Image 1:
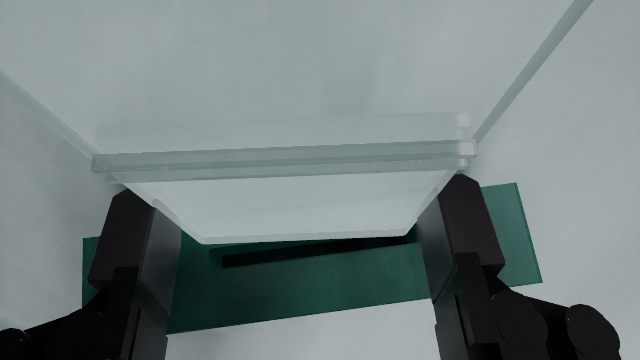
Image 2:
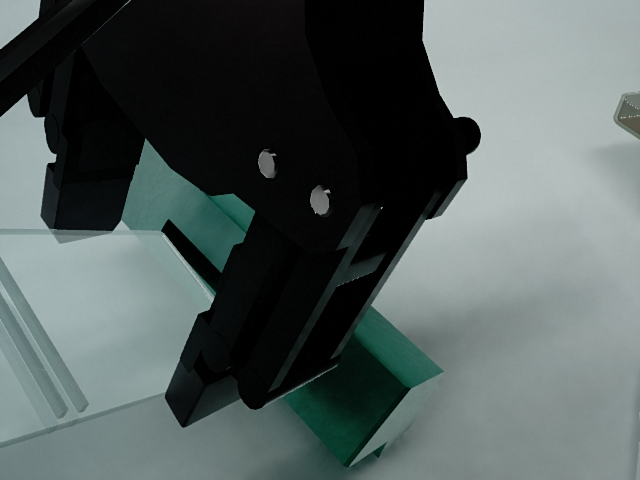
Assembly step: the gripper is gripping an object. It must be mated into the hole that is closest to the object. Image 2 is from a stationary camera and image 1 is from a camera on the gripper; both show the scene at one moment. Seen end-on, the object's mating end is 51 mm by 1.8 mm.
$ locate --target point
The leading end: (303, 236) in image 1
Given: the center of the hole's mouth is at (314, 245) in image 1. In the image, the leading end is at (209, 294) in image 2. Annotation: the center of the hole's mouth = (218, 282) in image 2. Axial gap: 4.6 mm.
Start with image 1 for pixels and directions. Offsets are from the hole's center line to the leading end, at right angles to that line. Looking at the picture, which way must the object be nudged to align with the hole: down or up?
Down

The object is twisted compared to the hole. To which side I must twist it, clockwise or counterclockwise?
Counterclockwise

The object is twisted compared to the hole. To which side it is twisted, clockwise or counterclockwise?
Clockwise

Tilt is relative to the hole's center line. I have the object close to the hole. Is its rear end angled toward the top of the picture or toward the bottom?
Top

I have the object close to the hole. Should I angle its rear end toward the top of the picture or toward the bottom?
Bottom

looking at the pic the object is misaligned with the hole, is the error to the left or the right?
to the left

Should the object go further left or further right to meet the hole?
right

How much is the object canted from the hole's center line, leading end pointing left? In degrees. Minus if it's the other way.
-1

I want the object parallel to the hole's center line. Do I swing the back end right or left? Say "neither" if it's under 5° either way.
neither
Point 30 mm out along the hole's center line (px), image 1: (314, 224)
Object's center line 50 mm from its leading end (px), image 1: (288, 162)
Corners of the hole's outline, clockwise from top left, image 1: (208, 248), (416, 221), (420, 242), (209, 270)
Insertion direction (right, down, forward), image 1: [-0.01, 0.28, 0.96]
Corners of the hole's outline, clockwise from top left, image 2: (168, 218), (286, 340), (275, 355), (159, 232)
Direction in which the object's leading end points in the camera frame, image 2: [0.53, 0.00, 0.85]
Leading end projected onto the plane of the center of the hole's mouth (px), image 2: (220, 293)
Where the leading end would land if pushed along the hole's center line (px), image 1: (303, 239)
